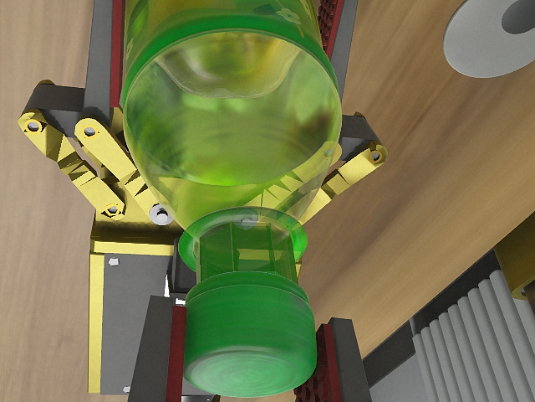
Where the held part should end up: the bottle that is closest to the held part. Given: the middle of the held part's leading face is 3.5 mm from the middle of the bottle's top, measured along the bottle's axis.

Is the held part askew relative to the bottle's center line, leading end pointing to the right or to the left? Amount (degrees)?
4° right
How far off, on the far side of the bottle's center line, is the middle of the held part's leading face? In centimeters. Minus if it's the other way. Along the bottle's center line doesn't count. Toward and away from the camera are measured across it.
-0.36
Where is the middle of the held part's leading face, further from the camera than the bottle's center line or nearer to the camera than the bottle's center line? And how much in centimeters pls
0.36 cm nearer
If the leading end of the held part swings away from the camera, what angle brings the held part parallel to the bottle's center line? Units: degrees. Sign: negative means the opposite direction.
-1
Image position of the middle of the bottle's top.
[247, 296]
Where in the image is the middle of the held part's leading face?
[247, 303]
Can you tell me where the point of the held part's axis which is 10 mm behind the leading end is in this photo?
[247, 344]
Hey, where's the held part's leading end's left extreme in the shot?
[185, 304]
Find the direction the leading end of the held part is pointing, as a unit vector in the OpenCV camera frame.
[-0.01, -0.78, 0.63]
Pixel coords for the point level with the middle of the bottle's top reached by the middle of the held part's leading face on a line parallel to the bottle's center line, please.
[246, 289]
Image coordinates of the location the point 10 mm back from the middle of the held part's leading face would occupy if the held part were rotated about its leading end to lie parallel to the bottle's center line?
[250, 344]
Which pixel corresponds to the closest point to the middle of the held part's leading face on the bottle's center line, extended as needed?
[248, 310]
